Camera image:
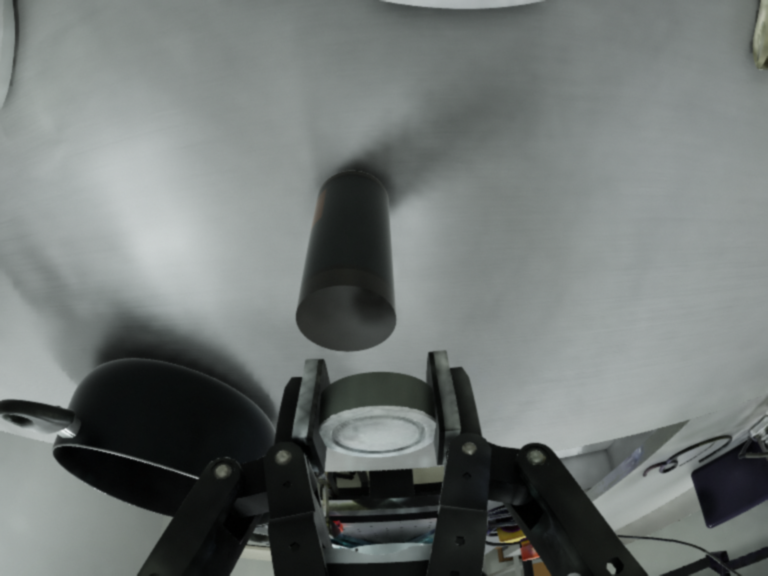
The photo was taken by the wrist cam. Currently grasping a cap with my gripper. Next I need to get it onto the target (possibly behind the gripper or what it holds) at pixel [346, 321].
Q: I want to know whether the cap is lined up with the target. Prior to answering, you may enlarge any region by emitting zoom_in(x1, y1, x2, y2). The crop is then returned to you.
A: zoom_in(190, 220, 480, 510)
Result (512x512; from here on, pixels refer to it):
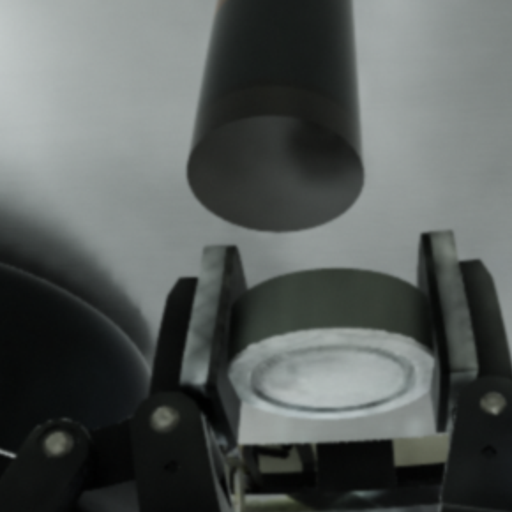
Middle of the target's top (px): [275, 179]
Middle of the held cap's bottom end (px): [330, 322]
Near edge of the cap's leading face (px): [335, 267]
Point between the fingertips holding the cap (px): [329, 259]
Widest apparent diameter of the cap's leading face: 204 px
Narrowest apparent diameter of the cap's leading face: 97 px
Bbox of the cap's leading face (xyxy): [228, 267, 431, 365]
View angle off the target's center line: 50°
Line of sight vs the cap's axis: 62°
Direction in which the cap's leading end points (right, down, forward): [-0.05, -0.71, 0.70]
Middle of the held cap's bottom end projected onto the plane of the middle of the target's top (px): [327, 187]
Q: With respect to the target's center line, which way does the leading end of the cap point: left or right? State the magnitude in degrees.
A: Left, 1°
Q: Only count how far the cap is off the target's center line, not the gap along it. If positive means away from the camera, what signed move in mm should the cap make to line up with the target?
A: -2 mm
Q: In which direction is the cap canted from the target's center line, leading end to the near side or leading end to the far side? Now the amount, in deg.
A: 0°
